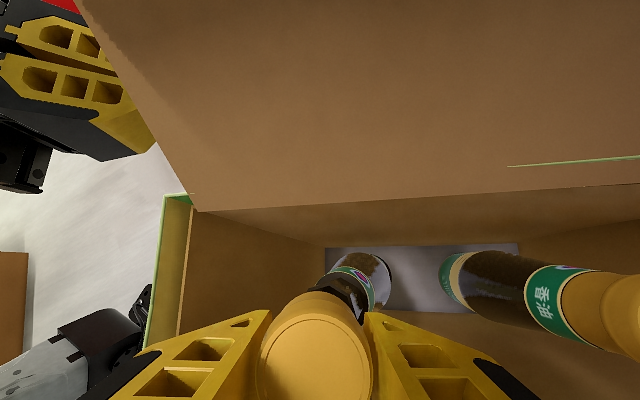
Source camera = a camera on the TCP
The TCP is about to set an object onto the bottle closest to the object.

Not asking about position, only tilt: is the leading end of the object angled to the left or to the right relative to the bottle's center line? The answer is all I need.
left

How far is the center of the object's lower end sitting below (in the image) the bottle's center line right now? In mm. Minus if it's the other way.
4.9

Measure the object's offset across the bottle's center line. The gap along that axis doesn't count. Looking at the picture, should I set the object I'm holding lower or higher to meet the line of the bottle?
higher
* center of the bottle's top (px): (326, 314)
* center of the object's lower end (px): (316, 335)
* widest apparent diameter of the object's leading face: 94 px
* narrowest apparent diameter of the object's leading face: 84 px
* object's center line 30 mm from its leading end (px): (314, 368)
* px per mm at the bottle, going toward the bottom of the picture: 2.4
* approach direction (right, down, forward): [0.26, 0.24, 0.94]
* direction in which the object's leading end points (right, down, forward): [0.01, 0.25, 0.97]
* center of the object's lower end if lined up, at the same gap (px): (317, 322)
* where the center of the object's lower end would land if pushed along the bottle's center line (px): (325, 326)
